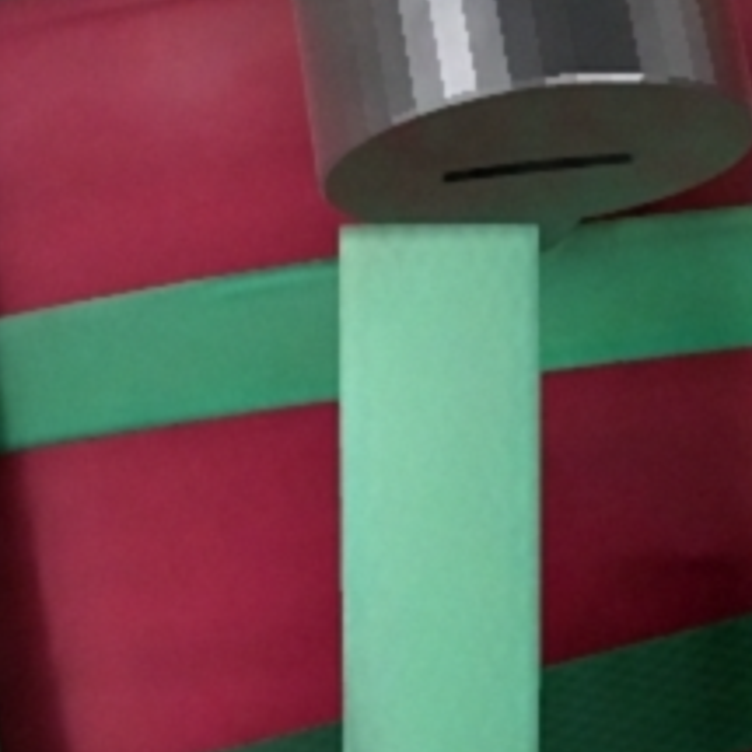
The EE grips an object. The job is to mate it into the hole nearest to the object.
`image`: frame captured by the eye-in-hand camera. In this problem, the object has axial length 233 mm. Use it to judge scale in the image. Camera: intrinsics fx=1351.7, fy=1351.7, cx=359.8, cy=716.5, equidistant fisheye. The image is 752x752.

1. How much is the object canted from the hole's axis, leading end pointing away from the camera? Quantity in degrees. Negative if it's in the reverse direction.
1

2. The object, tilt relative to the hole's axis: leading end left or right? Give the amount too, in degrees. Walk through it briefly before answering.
Leading end at (438, 225)
30 mm back along its center line: (442, 595)
If it were straight, that would be at (492, 592)
The difference has a component of 48.7 px left
At about 12.71 px/mm, that's 48.7 / 12.71 = 3.8 mm
Its tail end leans asin(3.8 / 30) = 7° that way, so its leading end points right
Final answer: right, 7°

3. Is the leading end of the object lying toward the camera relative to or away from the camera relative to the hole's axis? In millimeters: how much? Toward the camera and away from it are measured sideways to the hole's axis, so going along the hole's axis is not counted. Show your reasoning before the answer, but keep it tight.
Leading end at (438, 225), hole at (541, 165)
Gap along the axis ≈ 8.9 mm
Pushed straight in, it lands at (422, 125)
Its miss has a component of 57.9 px toward the camera
Scale that way ≈ 3.74 px/mm
Offset = 57.9 / 3.74 = 15.5 mm
Final answer: toward, 15.5 mm
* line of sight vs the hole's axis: 72°
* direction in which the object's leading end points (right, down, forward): [-0.01, -1.00, -0.06]
